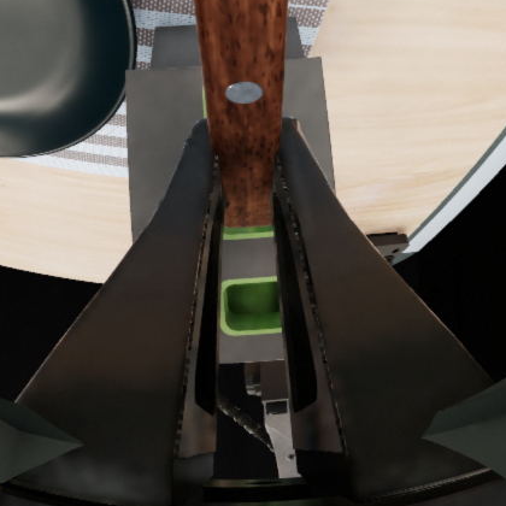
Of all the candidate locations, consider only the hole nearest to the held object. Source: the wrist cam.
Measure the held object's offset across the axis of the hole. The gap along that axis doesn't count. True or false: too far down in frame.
False
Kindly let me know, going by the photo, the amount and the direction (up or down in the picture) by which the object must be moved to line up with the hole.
Down, 1.8 mm
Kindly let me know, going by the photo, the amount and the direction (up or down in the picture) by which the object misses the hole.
Up, 1.8 mm
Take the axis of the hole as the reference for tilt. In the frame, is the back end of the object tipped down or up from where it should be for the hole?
up
